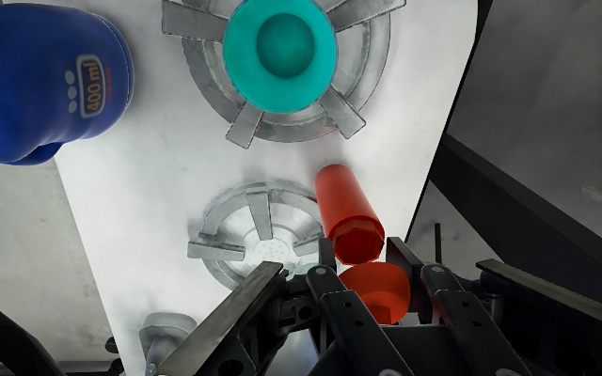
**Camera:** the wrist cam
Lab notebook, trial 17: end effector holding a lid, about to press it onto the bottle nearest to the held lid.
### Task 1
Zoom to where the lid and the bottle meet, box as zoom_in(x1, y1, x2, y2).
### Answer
zoom_in(270, 186, 460, 376)
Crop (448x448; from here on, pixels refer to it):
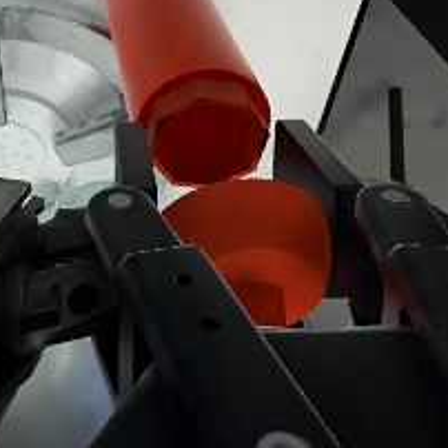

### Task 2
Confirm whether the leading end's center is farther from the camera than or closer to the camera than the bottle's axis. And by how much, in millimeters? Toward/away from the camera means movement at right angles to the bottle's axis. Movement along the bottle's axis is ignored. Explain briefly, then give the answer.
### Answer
Leading end at [234, 237], bottle at [208, 146]
Gap along the axis ≈ 31.1 mm
Pushed straight on, it lands at [206, 134]
Its miss has a component of 11.4 px closer to the camera
Scale that way ≈ 3.22 px/mm
Offset = 11.4 / 3.22 = 3.5 mm
Answer: 3.5 mm closer

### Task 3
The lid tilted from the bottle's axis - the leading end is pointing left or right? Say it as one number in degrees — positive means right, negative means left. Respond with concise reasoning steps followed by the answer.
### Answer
Leading end at [234, 237]
10 mm back along its center line: [246, 282]
If it were straight, that would be at [246, 279]
The difference has a component of 1.7 px left
At about 5.45 px/mm, that's 1.7 / 5.45 = 0.3 mm
Its back end leans asin(0.3 / 10) = 2° that way, so its leading end points right
Answer: 2

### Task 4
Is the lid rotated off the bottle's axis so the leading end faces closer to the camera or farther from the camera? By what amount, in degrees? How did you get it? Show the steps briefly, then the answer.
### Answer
Leading end at [234, 237]
10 mm back along its center line: [246, 282]
If it were straight, that would be at [246, 279]
The difference has a component of 3.6 px farther from the camera
At about 3.61 px/mm, that's 3.6 / 3.61 = 1.0 mm
Its back end leans asin(1.0 / 10) = 6° that way, so its leading end points closer to the camera
Answer: 6° closer

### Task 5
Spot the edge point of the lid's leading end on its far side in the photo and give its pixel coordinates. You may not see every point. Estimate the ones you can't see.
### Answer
[248, 286]

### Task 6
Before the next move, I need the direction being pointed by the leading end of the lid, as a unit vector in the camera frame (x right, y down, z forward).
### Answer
[-0.01, -0.57, 0.82]

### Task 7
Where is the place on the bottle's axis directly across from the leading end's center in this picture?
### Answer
[236, 249]
